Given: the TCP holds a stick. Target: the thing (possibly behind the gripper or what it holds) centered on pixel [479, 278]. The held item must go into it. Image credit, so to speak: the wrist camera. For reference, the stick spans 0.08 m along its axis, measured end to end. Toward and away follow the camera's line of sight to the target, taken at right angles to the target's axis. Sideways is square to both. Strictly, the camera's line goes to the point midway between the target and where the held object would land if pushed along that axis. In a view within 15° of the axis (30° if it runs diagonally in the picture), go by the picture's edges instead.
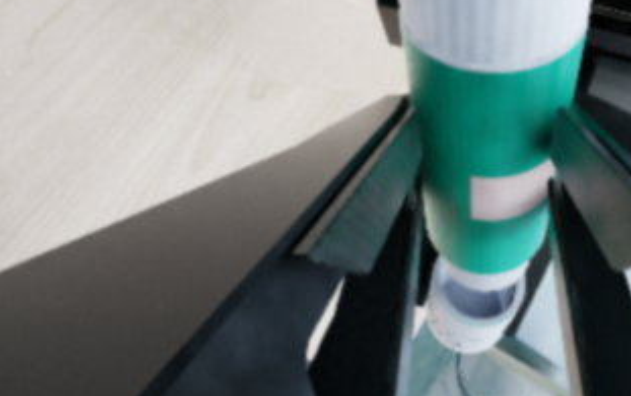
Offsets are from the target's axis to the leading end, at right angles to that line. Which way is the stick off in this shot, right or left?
It's off to the left.
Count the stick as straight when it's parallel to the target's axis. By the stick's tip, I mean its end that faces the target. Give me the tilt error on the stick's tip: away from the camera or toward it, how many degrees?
Toward the camera, 2°
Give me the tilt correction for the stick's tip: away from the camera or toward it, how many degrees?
Away from the camera, 2°
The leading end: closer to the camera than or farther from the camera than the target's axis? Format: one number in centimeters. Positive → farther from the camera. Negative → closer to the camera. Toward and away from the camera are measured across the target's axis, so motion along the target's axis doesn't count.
-0.36
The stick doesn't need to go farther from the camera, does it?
Yes, it does.
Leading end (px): [485, 247]
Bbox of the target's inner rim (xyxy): [439, 240, 519, 319]
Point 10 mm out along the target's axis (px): [485, 264]
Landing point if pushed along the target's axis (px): [470, 288]
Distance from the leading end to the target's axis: 0.39 cm
